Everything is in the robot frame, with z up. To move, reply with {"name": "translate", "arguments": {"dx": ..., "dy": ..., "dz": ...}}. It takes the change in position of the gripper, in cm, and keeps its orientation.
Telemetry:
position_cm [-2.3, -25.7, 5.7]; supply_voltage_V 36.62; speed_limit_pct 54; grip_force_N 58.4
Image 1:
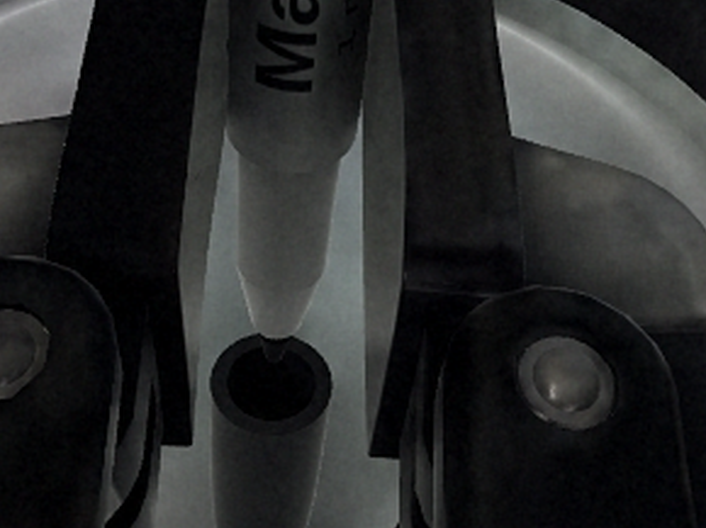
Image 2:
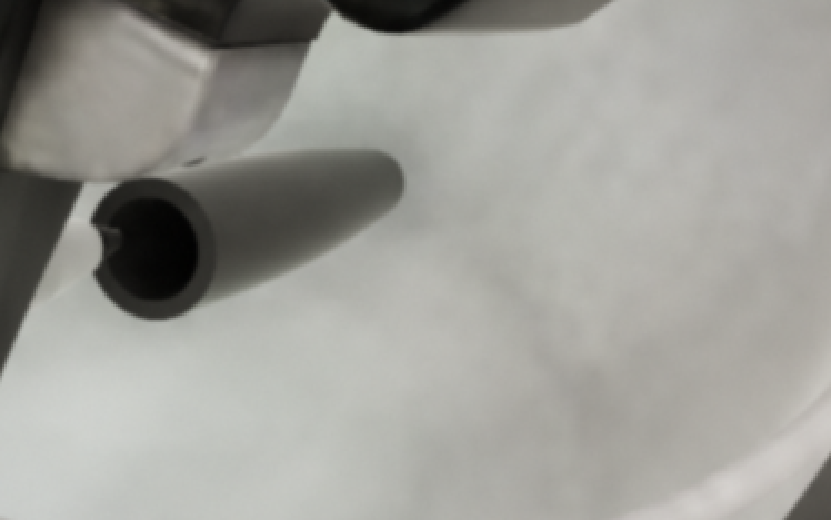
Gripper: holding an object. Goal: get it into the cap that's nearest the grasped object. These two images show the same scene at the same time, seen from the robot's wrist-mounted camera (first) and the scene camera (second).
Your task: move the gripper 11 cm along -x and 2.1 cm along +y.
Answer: {"name": "translate", "arguments": {"dx": -11.0, "dy": 2.1, "dz": 0.0}}
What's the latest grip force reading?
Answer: 58.4 N
